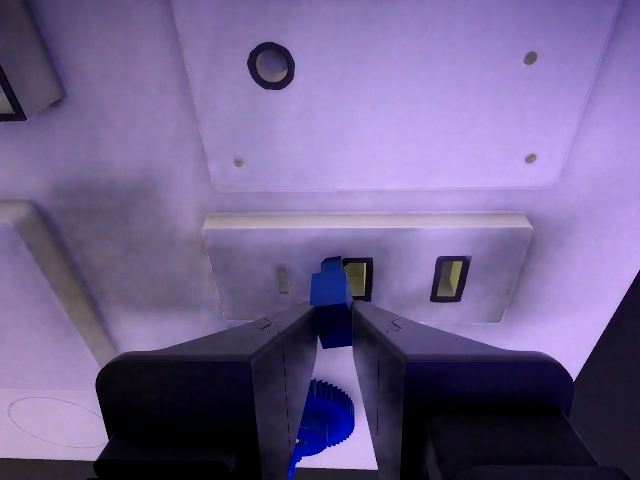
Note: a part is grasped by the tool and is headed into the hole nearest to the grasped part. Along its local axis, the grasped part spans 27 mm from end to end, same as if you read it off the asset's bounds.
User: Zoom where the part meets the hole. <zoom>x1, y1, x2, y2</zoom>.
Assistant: <zoom>270, 220, 400, 350</zoom>
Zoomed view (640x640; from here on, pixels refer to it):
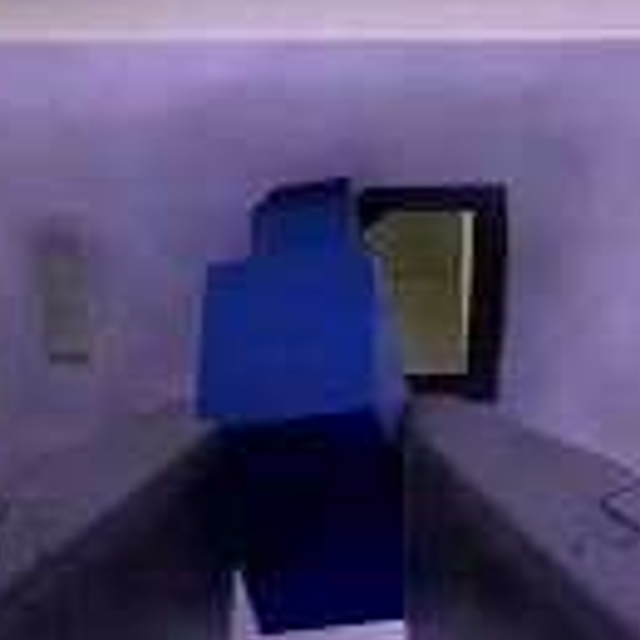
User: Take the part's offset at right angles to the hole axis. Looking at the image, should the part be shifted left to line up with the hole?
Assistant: No
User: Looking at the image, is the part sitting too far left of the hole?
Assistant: Yes
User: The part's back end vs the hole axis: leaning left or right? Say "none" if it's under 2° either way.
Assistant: none
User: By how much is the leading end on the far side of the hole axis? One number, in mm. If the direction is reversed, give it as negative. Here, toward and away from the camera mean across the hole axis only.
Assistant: -4.5
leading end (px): [318, 265]
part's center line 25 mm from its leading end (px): [315, 509]
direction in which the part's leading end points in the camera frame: [0.03, -0.59, 0.80]
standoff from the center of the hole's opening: 1.0 mm
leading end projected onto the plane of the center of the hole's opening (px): [318, 256]
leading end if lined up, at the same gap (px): [406, 308]
